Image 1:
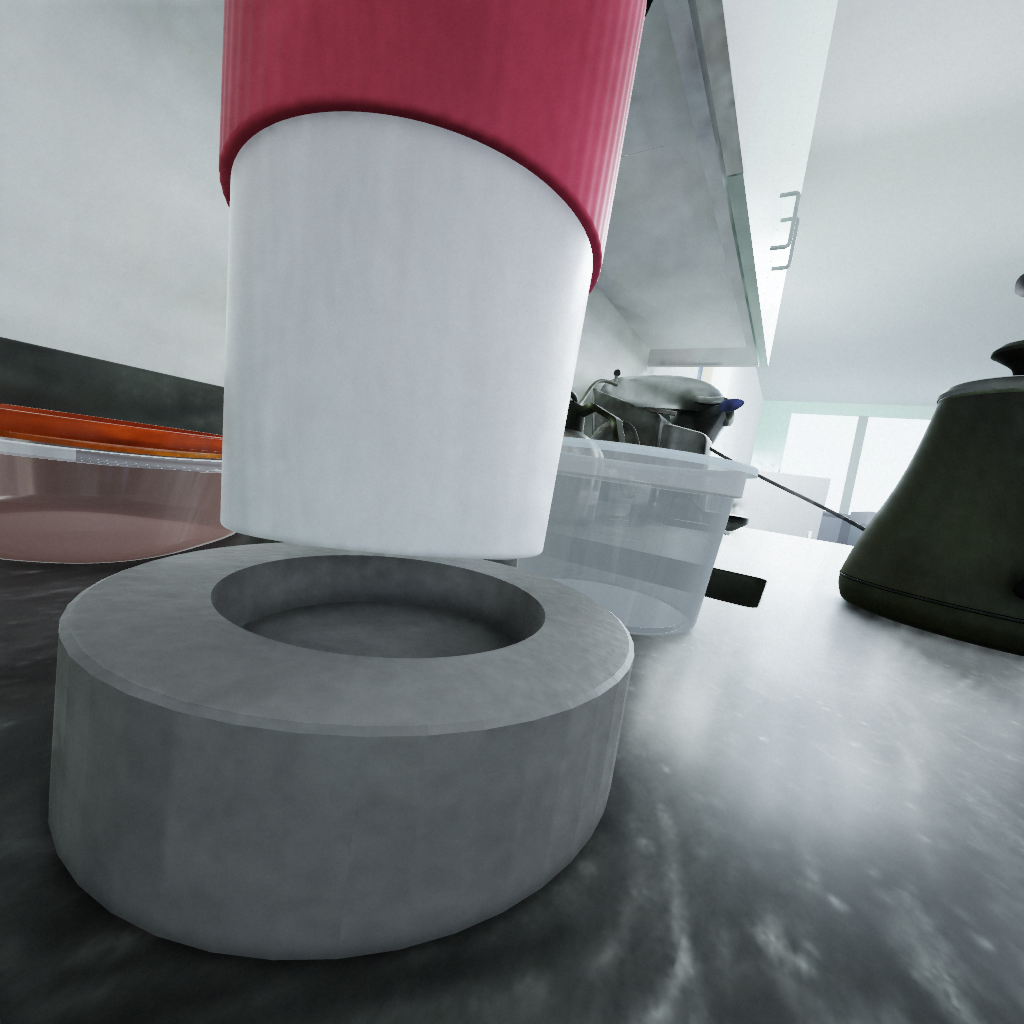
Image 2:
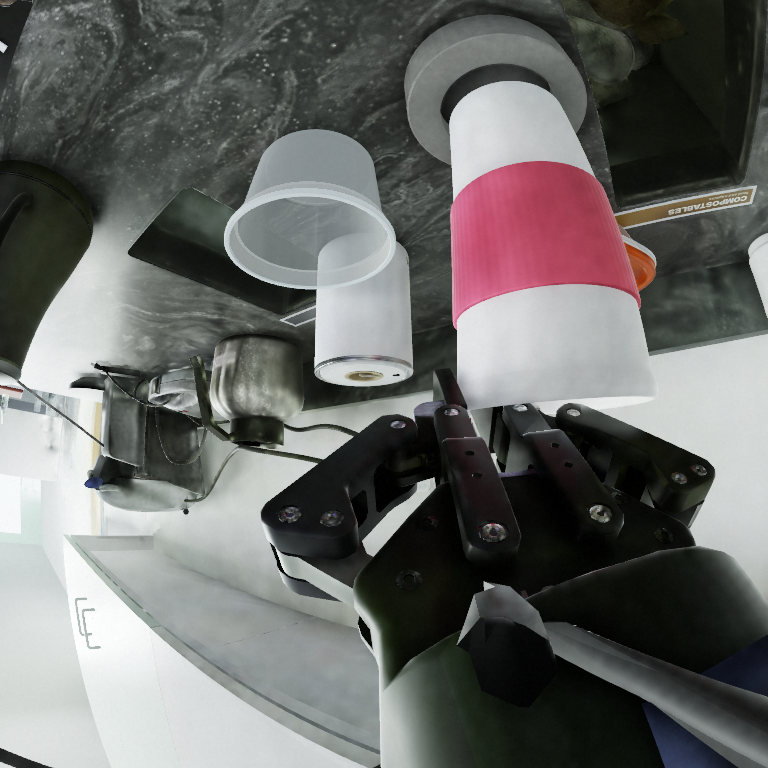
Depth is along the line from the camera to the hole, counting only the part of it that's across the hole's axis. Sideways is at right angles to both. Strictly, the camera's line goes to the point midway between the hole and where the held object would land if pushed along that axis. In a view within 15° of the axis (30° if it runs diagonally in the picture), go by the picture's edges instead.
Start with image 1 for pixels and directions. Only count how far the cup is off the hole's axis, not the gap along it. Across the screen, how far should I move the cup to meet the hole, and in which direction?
1.3 mm to the right
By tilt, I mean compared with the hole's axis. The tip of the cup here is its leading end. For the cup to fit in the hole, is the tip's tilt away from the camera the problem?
No
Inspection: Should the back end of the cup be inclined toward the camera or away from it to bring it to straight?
The back end should be inclined 5.5° toward the camera.
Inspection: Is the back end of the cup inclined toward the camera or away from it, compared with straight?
The back end is inclined 5.5° away from the camera.
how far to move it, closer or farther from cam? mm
farther, 1.3 mm
